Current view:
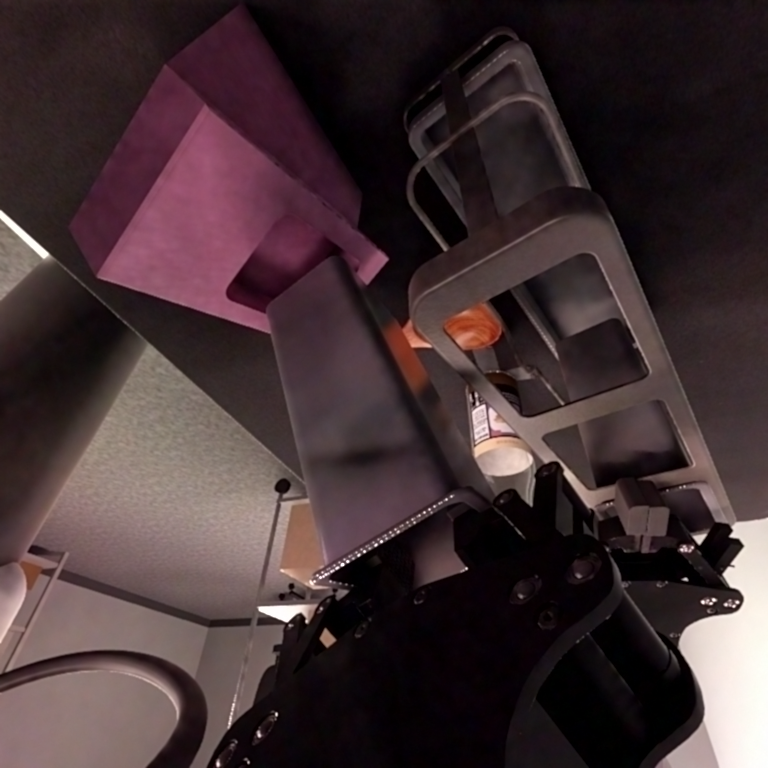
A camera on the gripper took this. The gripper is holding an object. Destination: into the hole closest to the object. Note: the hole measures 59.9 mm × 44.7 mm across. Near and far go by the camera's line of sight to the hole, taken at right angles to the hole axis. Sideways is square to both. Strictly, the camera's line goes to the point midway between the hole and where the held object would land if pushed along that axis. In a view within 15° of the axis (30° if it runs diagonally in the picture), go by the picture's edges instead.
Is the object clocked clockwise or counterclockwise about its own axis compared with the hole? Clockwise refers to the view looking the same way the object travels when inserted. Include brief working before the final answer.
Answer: Across its leading end, its midline runs from (301, 343) to (372, 291)
Matched to the hole, that would run from (306, 346) to (368, 287)
So it's rolled about 9° clockwise
Final answer: Clockwise

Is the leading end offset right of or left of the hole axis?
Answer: Right

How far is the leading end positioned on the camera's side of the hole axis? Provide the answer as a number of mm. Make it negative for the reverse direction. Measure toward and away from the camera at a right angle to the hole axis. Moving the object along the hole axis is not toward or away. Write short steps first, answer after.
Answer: Leading end at (336, 318), hole at (299, 278)
Gap along the axis ≈ 16.5 mm
Pushed straight in, it lands at (317, 297)
Its miss has a component of 25.8 px away from the camera
Scale that way ≈ 1.4 px/mm
Offset = 25.8 / 1.4 = 18.4 mm
Final answer: -18.4

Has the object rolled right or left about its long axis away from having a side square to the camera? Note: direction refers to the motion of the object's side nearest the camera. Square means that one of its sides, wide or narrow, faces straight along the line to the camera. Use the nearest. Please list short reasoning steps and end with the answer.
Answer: Across its leading end, its midline runs from (301, 343) to (372, 291)
Square to the camera, that would run from (294, 334) to (378, 301)
So it's rolled about 19° left
Final answer: Left

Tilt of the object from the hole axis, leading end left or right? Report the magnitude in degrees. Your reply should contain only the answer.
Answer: Right, 13 degrees

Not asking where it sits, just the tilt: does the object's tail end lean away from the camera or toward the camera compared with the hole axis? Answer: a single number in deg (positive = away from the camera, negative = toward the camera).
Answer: -17

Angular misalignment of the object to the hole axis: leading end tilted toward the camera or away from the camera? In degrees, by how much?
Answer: Away, 17 degrees

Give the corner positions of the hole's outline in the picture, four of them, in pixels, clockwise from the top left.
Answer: (285, 207), (363, 264), (309, 330), (219, 296)

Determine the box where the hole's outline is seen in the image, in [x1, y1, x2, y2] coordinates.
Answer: [219, 207, 363, 330]

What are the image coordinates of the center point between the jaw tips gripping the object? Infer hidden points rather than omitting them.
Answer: (430, 530)

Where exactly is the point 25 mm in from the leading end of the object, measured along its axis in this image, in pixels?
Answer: (350, 352)

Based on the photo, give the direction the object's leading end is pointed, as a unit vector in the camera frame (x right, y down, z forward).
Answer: [-0.32, -0.71, 0.63]

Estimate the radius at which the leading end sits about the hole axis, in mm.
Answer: 18.5 mm
